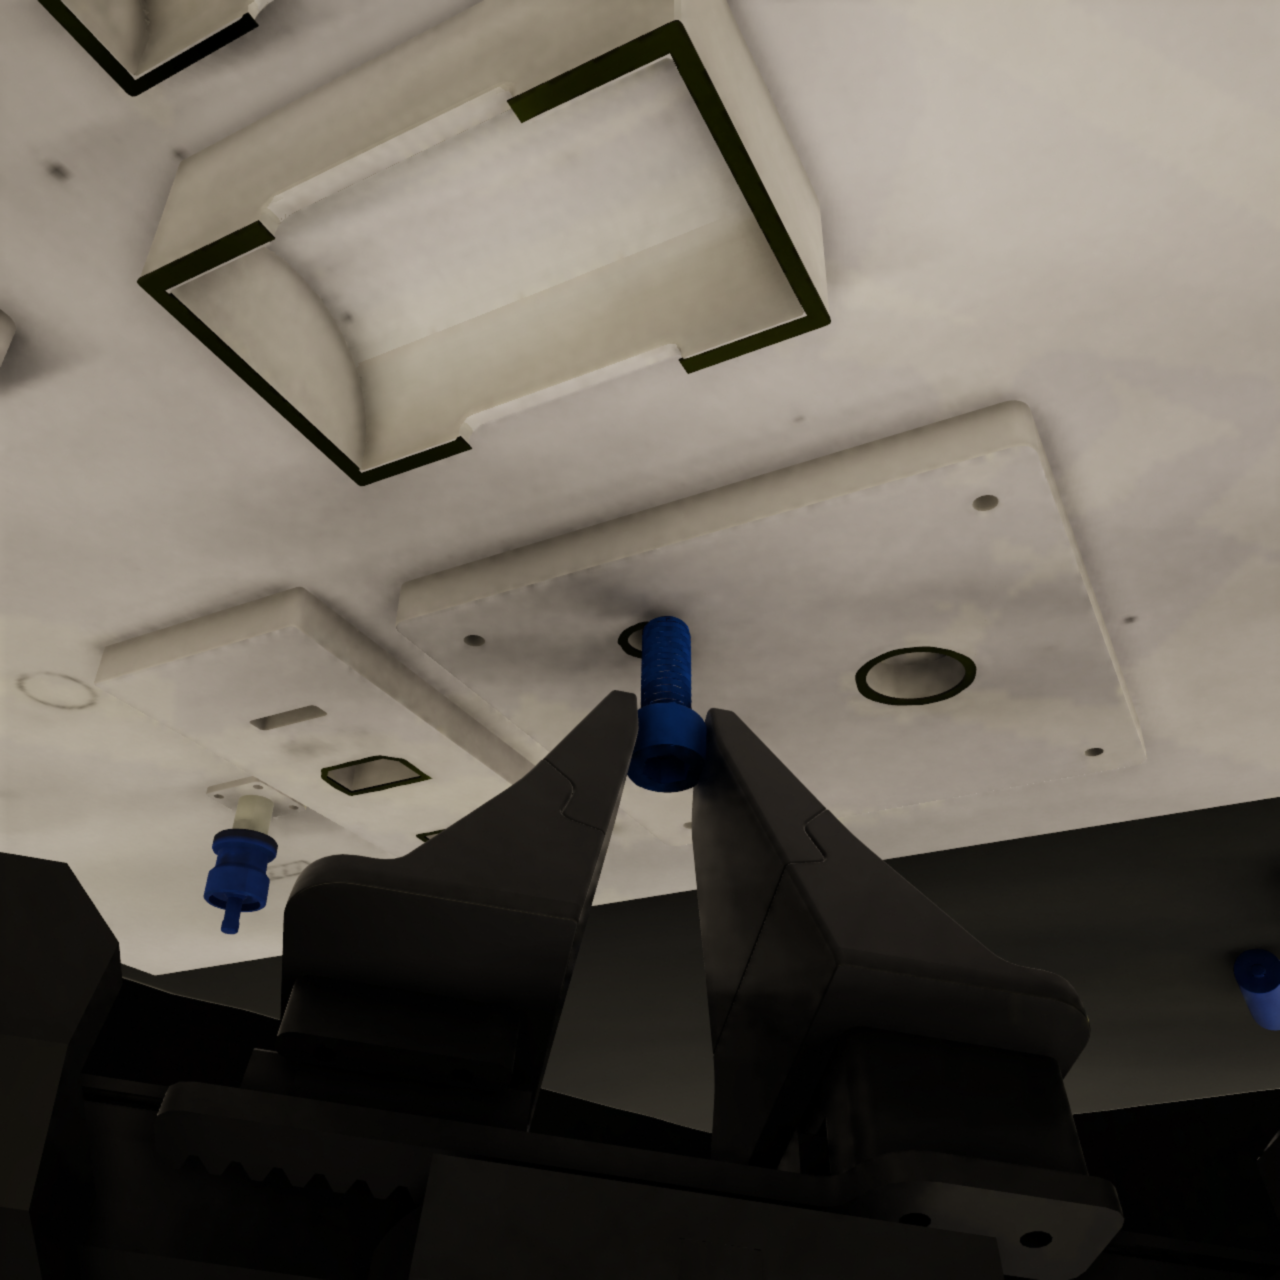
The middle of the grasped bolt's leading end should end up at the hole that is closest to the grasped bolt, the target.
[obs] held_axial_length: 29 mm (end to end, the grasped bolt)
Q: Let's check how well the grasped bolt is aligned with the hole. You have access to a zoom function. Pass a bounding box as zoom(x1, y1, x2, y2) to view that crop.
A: zoom(510, 530, 870, 890)
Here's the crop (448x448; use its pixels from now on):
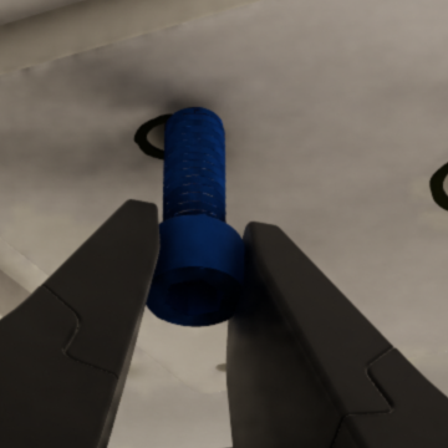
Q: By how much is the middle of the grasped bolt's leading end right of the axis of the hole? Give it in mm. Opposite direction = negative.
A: 2
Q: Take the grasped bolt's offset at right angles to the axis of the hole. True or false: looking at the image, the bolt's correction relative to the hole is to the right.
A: False
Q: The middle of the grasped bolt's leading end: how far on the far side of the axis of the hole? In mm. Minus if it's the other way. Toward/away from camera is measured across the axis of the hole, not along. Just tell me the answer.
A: -8
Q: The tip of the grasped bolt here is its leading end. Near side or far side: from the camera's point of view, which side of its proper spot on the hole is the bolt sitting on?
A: Near side
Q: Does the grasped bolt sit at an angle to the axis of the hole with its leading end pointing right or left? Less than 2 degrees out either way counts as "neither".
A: neither
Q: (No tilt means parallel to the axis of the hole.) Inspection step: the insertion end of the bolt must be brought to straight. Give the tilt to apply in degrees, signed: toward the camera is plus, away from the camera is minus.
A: 11°
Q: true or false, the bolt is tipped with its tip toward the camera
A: false
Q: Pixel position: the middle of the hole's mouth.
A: x=178, y=138
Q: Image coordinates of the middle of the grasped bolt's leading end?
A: x=194, y=127
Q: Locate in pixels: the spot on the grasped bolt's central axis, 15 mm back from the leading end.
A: x=194, y=212
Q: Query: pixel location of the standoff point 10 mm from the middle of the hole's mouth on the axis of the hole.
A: x=176, y=199
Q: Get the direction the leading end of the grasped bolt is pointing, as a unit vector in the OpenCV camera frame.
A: [0.02, -0.73, 0.68]
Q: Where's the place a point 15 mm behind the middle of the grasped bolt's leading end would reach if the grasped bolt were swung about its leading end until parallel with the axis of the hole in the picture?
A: x=193, y=224
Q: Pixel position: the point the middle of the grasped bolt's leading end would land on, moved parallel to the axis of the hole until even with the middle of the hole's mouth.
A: x=194, y=106
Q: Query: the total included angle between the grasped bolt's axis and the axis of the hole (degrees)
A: 11
